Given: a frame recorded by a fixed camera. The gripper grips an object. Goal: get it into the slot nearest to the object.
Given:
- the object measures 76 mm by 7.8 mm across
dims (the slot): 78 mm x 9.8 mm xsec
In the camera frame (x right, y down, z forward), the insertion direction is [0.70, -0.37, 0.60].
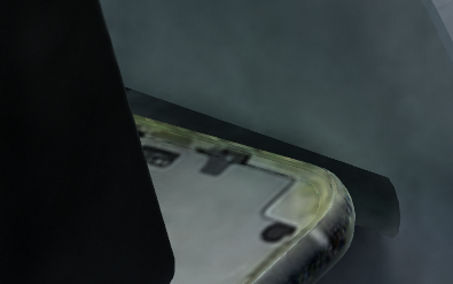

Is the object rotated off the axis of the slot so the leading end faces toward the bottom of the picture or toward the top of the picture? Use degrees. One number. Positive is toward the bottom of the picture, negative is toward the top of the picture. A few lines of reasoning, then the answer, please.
Leading end at [195, 142]
10 mm back along its center line: [152, 179]
If it were straight, that would be at [145, 167]
The difference has a component of 13.7 px toward the bottom of the picture
At about 6.73 px/mm, that's 13.7 / 6.73 = 2.0 mm
Its back end leans asin(2.0 / 10) = 12° that way, so its leading end points toward the top of the picture
=> -12
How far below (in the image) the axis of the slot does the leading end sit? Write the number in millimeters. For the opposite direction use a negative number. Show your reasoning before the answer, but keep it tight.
Leading end at [195, 142], slot at [216, 146]
Gap along the axis ≈ 2.7 mm
Pushed straight in, it lands at [208, 135]
Its miss has a component of 12.8 px toward the top of the picture
Scale that way ≈ 6.6 px/mm
Offset = 12.8 / 6.6 = 1.9 mm
=> -1.9
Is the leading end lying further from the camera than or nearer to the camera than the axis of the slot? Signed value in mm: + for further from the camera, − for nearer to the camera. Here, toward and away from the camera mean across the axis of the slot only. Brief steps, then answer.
Leading end at [195, 142], slot at [216, 146]
Gap along the axis ≈ 2.7 mm
Pushed straight in, it lands at [208, 135]
Its miss has a component of 2.1 px further from the camera
Scale that way ≈ 3.73 px/mm
Offset = 2.1 / 3.73 = 0.6 mm
=> 0.6
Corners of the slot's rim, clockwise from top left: [51, 61], [396, 180], [403, 242], [61, 116]
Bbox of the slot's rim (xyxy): [51, 61, 403, 242]
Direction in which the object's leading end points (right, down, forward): [0.61, -0.55, 0.57]
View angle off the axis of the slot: 56 degrees
